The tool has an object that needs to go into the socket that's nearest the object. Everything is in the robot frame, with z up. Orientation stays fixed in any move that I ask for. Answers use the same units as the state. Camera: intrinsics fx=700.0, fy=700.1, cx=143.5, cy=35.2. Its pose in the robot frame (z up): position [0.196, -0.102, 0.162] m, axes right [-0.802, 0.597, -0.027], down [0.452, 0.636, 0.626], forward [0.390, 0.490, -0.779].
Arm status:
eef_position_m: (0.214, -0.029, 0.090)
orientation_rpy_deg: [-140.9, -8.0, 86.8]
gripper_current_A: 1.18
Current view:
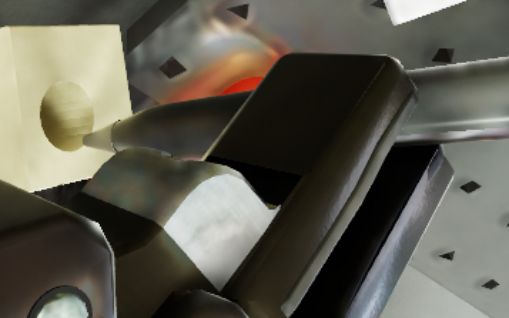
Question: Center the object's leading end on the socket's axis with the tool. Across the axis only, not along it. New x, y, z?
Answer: (0.213, -0.034, 0.087)
